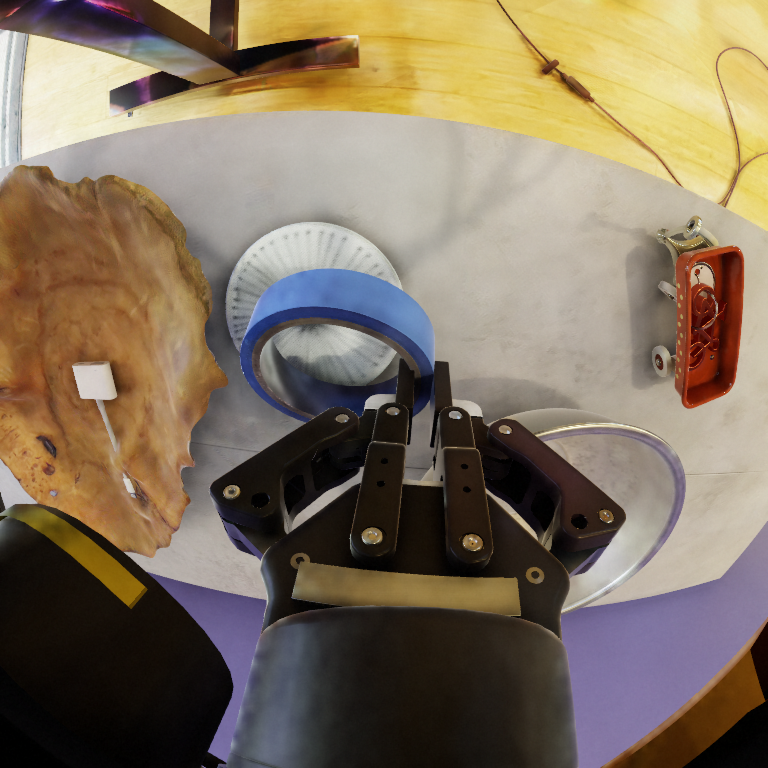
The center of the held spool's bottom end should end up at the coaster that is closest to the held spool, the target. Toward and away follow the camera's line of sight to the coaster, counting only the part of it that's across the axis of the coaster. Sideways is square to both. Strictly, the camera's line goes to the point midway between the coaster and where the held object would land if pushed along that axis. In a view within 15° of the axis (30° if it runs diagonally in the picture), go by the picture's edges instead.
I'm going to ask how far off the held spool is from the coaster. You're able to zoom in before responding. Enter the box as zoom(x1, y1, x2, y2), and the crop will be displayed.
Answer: zoom(140, 110, 540, 510)
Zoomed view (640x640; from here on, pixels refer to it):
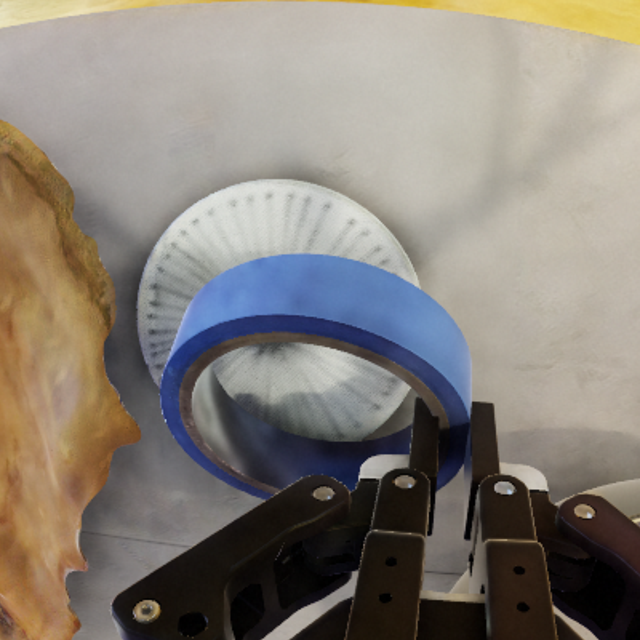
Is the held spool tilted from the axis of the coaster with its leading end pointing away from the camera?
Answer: no
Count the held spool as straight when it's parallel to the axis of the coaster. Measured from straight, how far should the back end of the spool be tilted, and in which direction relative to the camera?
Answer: 24.5°, toward the camera
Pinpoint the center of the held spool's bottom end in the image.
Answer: (322,372)
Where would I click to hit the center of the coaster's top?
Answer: (274,330)
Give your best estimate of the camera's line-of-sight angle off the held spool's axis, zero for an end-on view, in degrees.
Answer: 49.3
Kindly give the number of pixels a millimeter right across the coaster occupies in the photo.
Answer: 2.9
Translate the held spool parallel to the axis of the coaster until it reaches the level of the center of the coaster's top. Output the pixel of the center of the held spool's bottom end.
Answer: (330,348)
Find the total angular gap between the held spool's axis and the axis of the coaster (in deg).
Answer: 25.5
